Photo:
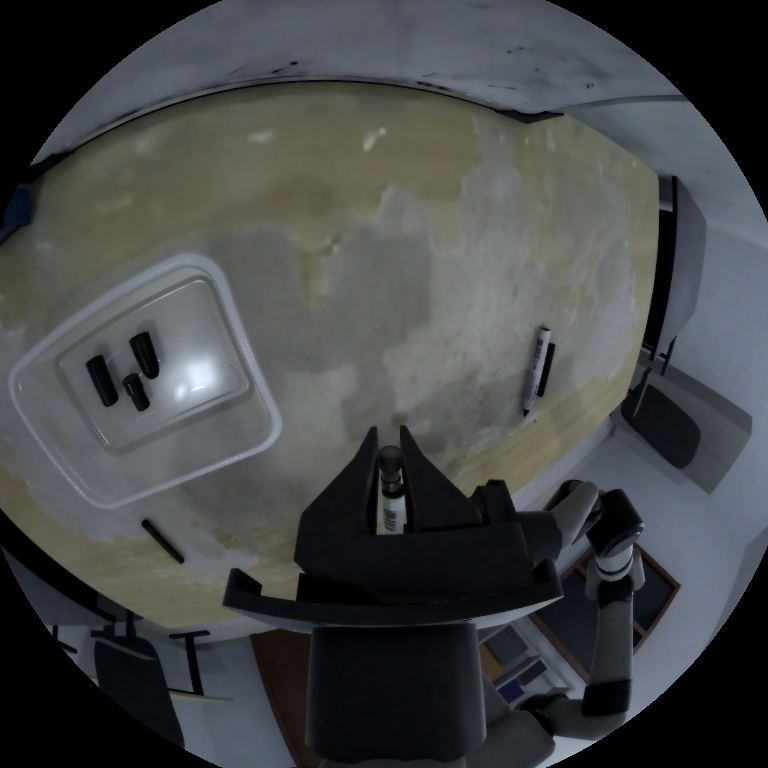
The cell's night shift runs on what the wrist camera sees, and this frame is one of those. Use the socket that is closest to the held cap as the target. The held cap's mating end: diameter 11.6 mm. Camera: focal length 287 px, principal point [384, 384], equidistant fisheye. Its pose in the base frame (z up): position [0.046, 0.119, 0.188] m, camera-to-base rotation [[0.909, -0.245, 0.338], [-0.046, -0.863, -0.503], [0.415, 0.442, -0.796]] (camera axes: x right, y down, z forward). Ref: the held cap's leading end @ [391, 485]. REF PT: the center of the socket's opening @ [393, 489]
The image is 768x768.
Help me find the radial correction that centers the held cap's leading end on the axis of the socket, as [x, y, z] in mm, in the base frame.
[1.6, 0.0, 0.3]
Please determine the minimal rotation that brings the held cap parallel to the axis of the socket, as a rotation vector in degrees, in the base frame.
[8, 0, 3]
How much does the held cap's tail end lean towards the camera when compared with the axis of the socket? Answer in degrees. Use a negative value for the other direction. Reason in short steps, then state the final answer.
If it were straight, the held cap would be seen about 40° from end-on
It's seen about 49° from end-on
Its tail end leans 49 - 40 = 9° away from the camera, so its leading end points towards the camera
So: -9
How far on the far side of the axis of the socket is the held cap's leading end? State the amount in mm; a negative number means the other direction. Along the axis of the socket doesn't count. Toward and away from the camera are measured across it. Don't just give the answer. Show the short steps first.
Leading end at [391, 485], socket at [393, 489]
Gap along the axis ≈ 4.7 mm
Pushed straight in, it lands at [391, 490]
Its miss has a component of 0.5 px towards the camera
Scale that way ≈ 1.28 px/mm
Offset = 0.5 / 1.28 = 0.4 mm
So: -0.4
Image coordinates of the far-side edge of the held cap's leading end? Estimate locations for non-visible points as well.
[391, 479]
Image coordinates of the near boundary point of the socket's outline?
[393, 497]
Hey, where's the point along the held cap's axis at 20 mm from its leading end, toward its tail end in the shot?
[390, 457]
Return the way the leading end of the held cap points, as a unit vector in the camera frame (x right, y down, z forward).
[0.03, 0.93, 0.36]
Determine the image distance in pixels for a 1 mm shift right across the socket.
1.7
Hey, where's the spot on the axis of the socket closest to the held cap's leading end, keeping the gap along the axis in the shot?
[393, 484]
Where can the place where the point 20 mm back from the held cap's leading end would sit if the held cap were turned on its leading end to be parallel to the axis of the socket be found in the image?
[390, 461]
